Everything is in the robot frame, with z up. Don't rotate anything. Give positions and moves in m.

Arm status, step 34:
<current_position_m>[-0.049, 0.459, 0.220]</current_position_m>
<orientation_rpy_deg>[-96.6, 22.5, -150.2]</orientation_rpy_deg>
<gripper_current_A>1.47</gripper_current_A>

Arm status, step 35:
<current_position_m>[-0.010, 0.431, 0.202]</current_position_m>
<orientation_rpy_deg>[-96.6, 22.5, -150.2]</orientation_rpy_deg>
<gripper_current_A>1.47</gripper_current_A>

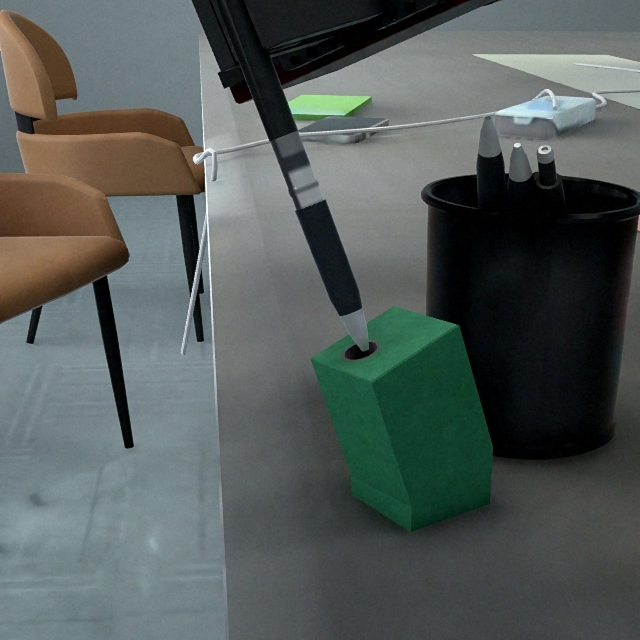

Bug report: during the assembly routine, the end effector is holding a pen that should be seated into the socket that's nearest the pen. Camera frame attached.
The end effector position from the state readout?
[-0.010, 0.431, 0.202]
